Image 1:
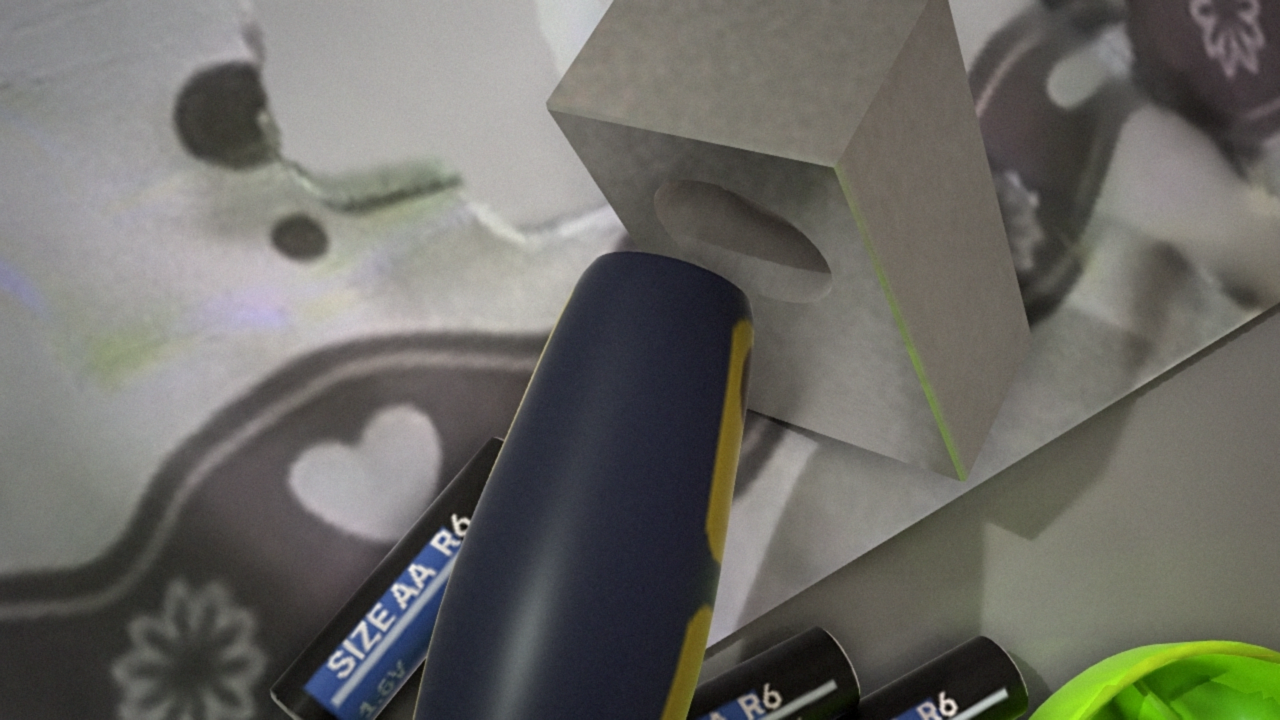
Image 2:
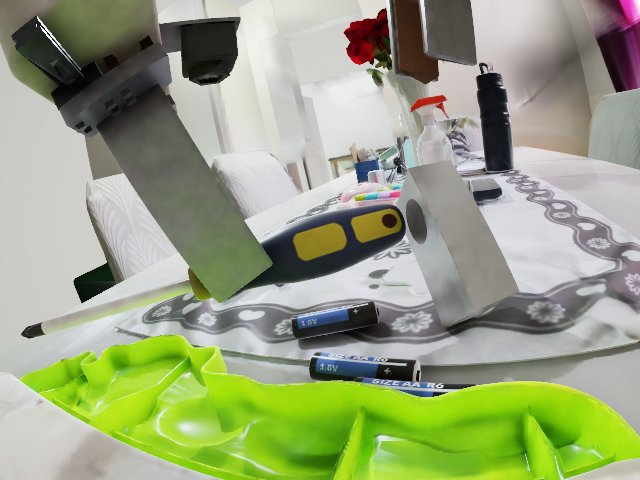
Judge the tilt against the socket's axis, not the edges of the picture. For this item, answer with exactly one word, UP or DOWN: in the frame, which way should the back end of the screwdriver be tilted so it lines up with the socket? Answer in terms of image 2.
UP
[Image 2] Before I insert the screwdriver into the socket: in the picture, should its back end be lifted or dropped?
Lifted
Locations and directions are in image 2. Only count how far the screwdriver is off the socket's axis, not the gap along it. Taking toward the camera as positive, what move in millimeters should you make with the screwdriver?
4.7 mm
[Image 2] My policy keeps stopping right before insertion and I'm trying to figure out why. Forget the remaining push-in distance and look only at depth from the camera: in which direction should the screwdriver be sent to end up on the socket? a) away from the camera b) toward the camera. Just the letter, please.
b
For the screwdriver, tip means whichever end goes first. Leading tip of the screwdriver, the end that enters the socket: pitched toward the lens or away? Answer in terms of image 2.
Away
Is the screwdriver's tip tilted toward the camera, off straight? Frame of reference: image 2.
No.
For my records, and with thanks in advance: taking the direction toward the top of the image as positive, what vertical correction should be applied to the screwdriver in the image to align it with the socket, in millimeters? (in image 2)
-2.4 mm
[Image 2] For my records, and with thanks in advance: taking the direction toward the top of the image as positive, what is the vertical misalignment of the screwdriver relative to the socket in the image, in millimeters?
+2.4 mm
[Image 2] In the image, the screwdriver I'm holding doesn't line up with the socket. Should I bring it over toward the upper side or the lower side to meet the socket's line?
lower
